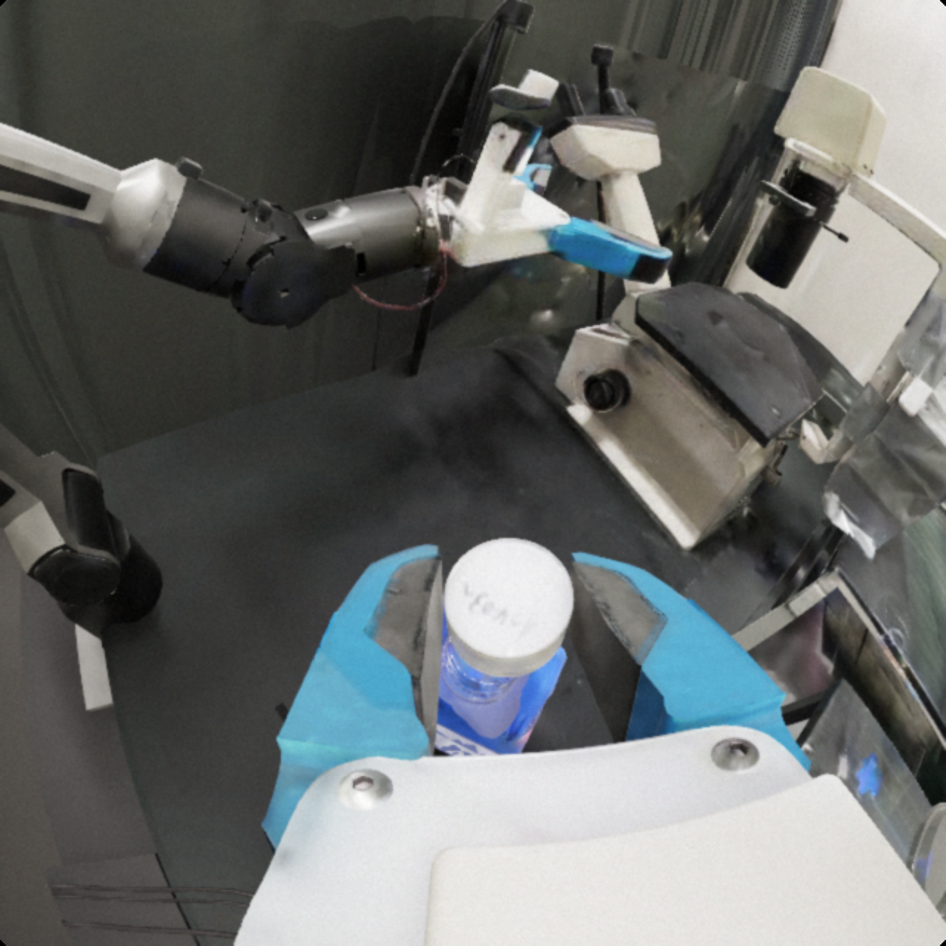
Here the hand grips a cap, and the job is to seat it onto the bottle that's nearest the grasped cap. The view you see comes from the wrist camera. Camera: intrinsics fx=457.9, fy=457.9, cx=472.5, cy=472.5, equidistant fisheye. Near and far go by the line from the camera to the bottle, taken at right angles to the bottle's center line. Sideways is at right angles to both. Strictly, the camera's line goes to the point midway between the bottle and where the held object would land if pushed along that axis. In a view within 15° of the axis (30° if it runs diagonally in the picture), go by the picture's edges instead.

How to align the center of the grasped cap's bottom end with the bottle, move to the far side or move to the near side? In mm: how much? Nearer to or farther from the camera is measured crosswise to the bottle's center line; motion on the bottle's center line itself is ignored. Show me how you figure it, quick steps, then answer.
Bottom at [507, 619], bottle at [489, 646]
Gap along the axis ≈ 33.4 mm
Pushed straight on, it lands at [489, 646]
Its miss has a component of 0.2 px to the far side
Scale that way ≈ 2.31 px/mm
Offset = 0.2 / 2.31 = 0.1 mm
Answer: Near side, 0.1 mm
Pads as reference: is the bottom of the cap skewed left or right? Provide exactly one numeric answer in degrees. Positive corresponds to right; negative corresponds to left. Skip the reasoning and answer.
0
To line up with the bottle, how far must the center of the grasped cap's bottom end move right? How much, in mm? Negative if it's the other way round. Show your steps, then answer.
Bottom at [507, 619], bottle at [489, 646]
Gap along the axis ≈ 33.4 mm
Pushed straight on, it lands at [489, 646]
Its miss has a component of 0.0 px right
Scale that way ≈ 2.46 px/mm
Offset = 0.0 / 2.46 = 0.0 mm
Answer: 0.0
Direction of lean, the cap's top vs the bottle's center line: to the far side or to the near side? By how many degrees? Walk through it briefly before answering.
Bottom at [507, 619]
20 mm back along its center line: [508, 599]
If it were straight, that would be at [520, 597]
The difference has a component of 7.6 px to the near side
At about 2.98 px/mm, that's 7.6 / 2.98 = 2.6 mm
Its top leans asin(2.6 / 20) = 7° that way, so its bottom points to the far side
Answer: Near side, 7 degrees
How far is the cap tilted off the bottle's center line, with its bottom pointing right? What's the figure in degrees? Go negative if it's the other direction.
+8
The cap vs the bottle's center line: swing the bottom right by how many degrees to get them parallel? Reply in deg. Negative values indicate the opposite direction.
-8
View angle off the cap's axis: 18 degrees
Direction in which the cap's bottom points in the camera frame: [0.05, 0.59, 0.81]
